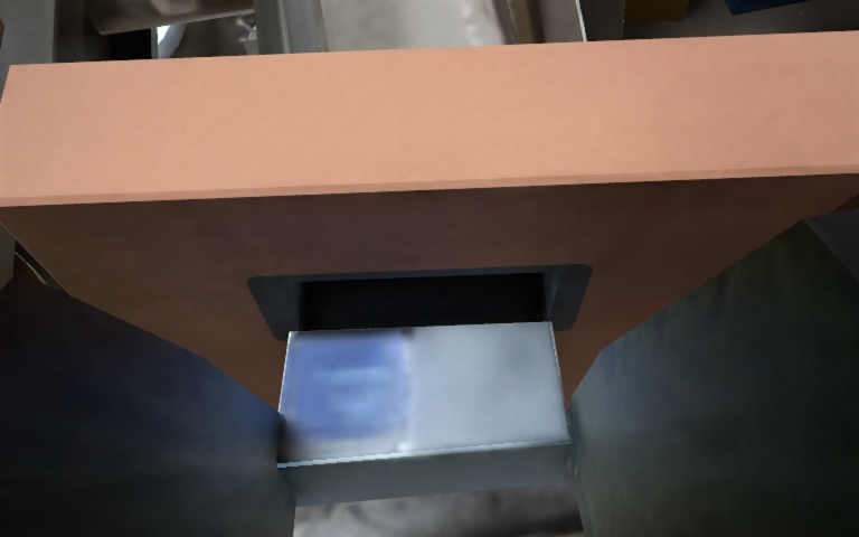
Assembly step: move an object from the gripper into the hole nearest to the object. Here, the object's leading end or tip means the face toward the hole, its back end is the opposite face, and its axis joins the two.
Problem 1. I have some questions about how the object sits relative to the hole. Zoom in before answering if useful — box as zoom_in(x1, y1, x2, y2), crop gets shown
zoom_in(210, 17, 730, 537)
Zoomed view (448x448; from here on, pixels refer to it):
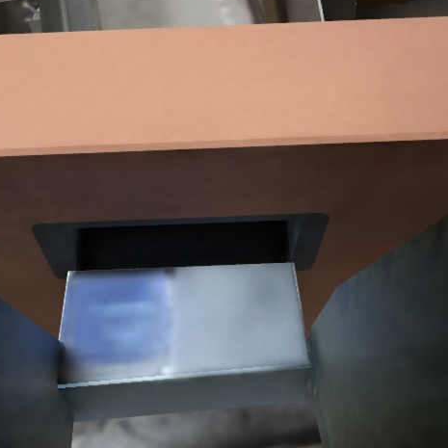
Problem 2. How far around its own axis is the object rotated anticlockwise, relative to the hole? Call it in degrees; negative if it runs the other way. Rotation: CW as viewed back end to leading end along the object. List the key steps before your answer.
Across its leading end, its midline runs from [75, 293] to [291, 285]
Matched to the hole, that would run from [74, 292] to [291, 285]
So it's rolled about 1° anticlockwise
Final answer: 1
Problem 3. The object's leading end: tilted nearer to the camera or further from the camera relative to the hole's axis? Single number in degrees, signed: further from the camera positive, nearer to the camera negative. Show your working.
If it were straight, the object would be seen about 69° from end-on
It's seen about 62° from end-on
Its back end leans 69 - 62 = 7° nearer to the camera, so its leading end points further from the camera
Final answer: 7
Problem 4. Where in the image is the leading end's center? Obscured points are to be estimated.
[182, 289]
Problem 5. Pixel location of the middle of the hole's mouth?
[182, 249]
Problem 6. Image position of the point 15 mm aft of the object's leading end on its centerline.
[184, 399]
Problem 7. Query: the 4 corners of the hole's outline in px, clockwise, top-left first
[57, 228], [302, 219], [289, 267], [77, 275]
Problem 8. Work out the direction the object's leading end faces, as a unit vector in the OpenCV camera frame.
[-0.02, -0.83, 0.55]
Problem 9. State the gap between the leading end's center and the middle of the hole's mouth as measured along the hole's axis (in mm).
5.8 mm
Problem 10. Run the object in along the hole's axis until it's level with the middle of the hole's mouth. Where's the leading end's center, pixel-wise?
[181, 249]
